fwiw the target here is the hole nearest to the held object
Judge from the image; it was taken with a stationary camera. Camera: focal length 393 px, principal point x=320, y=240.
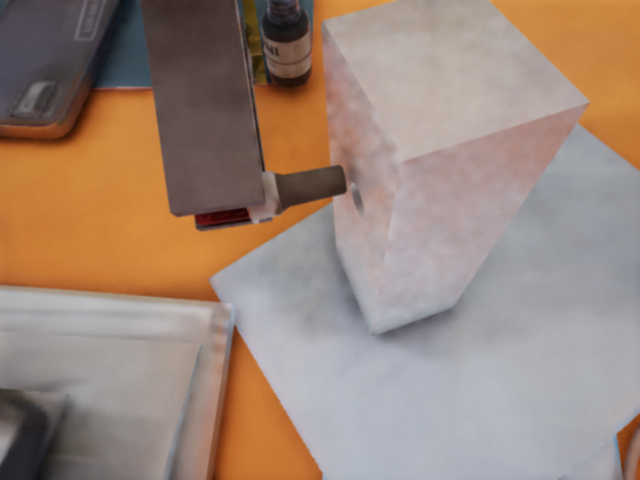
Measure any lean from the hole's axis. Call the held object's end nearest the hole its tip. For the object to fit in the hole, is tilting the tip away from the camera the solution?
Yes

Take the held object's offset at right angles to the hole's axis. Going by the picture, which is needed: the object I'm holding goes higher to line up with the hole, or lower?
lower

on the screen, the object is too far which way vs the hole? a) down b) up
b

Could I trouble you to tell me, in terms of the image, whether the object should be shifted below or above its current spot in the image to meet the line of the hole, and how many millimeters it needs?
Below, 7 mm

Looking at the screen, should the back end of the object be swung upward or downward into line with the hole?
downward

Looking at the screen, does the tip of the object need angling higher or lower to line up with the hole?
Higher

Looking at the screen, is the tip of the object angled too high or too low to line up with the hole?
Too low
